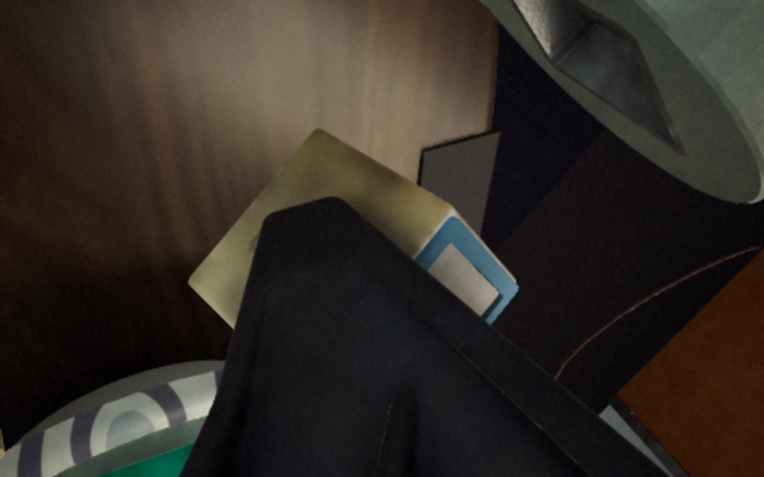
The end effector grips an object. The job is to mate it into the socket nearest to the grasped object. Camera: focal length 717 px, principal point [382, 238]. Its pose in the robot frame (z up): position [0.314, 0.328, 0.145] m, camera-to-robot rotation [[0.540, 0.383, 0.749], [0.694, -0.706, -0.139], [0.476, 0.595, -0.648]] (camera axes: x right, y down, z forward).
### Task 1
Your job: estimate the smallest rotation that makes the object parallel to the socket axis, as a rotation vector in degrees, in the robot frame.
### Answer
[13, 0, 3]
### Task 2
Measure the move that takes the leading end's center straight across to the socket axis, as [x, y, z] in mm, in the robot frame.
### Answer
[5.7, 0.0, -3.8]
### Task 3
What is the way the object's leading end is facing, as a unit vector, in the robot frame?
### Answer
[0.05, 0.97, -0.23]
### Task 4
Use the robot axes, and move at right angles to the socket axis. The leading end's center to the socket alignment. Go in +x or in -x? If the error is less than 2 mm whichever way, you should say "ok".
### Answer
+x
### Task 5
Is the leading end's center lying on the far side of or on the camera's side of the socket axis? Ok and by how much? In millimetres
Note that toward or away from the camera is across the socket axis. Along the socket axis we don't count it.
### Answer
6.8 mm to the camera's side
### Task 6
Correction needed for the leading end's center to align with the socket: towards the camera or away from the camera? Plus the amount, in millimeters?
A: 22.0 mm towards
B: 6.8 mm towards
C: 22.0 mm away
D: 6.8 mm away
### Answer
D
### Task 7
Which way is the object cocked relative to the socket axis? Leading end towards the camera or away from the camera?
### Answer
Away
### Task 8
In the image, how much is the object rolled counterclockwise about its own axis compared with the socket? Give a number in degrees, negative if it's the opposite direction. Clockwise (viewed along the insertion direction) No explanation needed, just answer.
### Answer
-4
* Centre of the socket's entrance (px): [582, 52]
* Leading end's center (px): [422, 206]
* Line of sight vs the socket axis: 77°
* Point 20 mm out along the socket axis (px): [489, 146]
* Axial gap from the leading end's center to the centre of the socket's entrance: 33.7 mm
